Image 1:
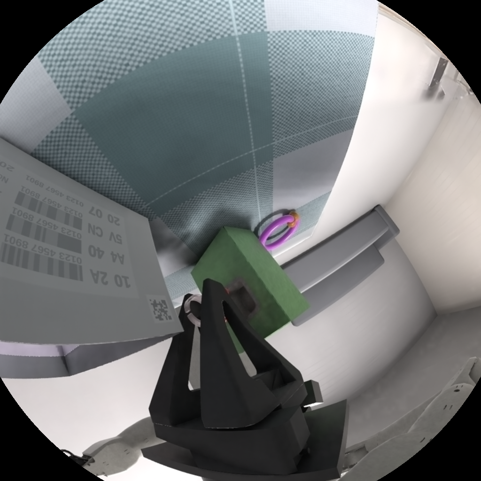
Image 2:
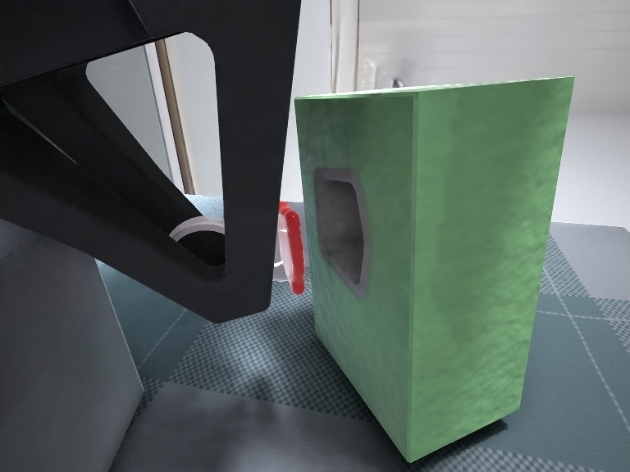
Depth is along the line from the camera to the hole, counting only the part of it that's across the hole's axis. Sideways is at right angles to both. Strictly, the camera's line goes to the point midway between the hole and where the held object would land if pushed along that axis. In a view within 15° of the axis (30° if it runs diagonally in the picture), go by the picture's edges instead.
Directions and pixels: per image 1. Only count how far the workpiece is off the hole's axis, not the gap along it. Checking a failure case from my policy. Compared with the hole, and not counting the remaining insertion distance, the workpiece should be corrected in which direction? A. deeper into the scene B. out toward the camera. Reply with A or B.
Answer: B
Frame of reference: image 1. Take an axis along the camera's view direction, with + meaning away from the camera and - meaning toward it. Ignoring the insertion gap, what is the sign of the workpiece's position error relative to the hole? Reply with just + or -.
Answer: +
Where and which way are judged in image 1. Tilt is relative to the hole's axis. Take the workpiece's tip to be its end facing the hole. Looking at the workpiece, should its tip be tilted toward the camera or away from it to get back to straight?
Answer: toward
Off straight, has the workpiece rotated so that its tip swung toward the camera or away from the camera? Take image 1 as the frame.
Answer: Away from the camera
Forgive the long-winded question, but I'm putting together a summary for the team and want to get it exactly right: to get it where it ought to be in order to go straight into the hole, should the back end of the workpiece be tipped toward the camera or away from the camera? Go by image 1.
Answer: Away
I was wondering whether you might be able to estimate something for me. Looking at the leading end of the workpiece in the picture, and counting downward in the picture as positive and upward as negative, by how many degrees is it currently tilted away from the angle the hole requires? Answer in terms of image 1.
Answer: +1.7°
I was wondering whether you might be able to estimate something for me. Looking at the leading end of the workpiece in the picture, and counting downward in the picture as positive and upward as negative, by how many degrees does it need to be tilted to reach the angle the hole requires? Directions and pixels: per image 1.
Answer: -1.7°
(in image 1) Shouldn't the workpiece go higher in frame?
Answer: No
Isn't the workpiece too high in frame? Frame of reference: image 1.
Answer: Yes
